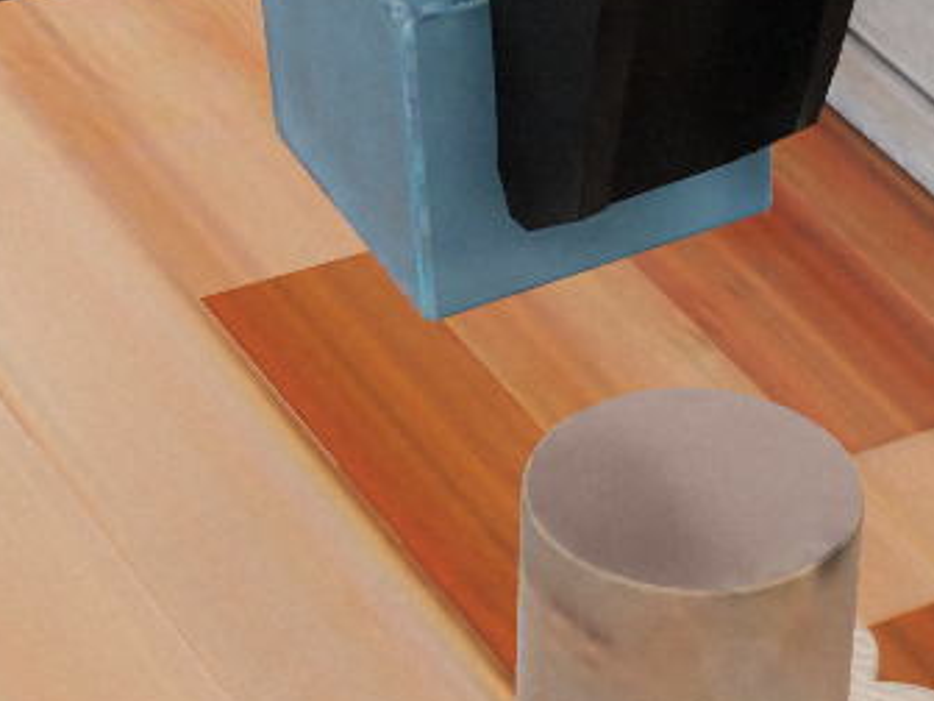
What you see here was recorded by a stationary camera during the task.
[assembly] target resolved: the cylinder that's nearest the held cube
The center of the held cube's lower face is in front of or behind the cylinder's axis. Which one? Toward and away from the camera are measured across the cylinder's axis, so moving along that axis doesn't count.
In front
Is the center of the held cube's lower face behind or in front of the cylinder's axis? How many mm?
In front, 4 mm
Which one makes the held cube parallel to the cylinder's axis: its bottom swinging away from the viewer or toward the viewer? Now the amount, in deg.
Toward, 3 degrees
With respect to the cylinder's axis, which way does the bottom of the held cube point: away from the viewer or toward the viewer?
Away
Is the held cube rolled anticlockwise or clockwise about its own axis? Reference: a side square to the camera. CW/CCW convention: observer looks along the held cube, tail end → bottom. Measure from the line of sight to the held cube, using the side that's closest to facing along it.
Anticlockwise
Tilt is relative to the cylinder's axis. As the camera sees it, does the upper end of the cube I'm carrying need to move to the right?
Yes
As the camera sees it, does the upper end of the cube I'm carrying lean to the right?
No
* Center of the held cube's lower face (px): (520, 173)
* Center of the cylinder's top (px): (693, 484)
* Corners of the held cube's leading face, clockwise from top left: (272, 135), (608, 32), (775, 213), (423, 330)
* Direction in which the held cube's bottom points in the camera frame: [0.00, 0.81, 0.58]
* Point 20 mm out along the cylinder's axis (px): (704, 288)
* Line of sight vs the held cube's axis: 54 degrees
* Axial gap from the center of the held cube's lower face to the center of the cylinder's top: 33 mm
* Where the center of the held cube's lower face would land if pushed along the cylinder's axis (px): (512, 507)
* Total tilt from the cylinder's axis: 5 degrees
